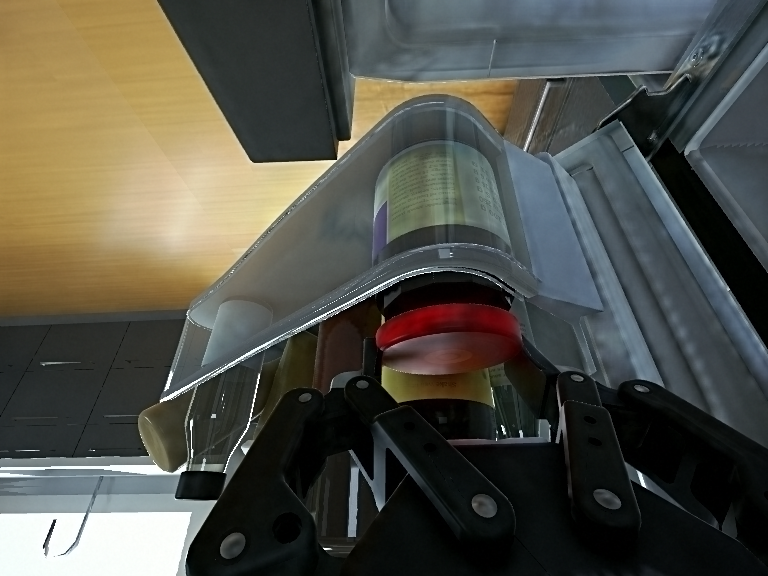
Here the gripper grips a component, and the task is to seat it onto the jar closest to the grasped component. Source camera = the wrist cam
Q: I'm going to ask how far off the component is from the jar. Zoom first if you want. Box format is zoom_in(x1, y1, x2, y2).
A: zoom_in(300, 210, 550, 460)
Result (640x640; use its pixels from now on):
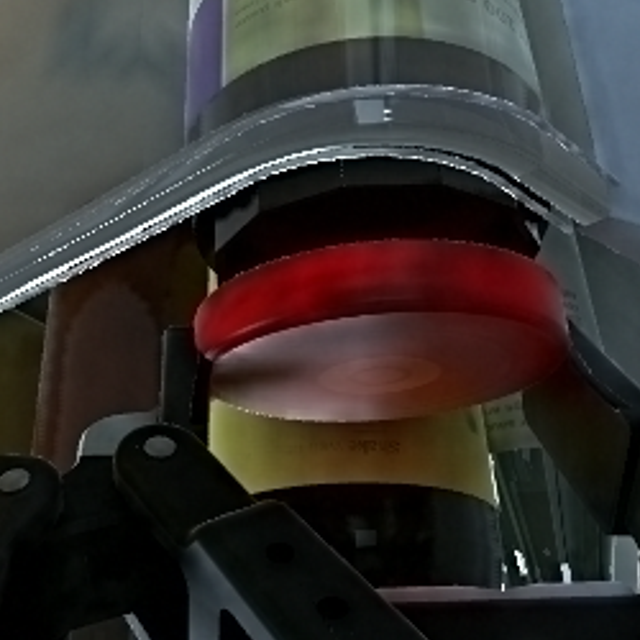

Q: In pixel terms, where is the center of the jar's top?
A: (372, 272)

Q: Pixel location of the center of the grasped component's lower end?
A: (372, 316)

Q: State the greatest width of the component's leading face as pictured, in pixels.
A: 366

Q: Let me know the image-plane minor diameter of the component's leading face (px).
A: 131

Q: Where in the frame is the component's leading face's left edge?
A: (197, 332)

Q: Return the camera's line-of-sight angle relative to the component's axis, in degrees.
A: 69

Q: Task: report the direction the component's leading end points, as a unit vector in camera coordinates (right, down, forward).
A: [-0.02, -0.88, 0.48]

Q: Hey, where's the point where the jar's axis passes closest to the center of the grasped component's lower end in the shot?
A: (375, 305)

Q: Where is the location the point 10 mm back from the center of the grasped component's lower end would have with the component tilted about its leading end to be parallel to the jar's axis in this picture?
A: (377, 369)

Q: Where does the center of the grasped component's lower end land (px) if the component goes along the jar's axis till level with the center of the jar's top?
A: (369, 284)

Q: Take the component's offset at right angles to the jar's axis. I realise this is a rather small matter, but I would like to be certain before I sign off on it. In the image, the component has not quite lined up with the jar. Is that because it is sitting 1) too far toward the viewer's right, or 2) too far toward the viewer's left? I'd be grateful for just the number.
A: 2

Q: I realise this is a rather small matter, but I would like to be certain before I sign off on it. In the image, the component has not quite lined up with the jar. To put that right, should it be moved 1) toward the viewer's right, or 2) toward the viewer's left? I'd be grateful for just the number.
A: 1

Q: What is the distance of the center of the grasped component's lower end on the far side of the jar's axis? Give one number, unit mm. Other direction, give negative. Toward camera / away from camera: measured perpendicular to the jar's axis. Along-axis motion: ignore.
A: 5

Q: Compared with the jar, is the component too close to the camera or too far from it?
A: Too far

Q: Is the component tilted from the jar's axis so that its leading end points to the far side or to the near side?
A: Near side

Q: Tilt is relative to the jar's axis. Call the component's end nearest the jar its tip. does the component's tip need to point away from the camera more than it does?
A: yes
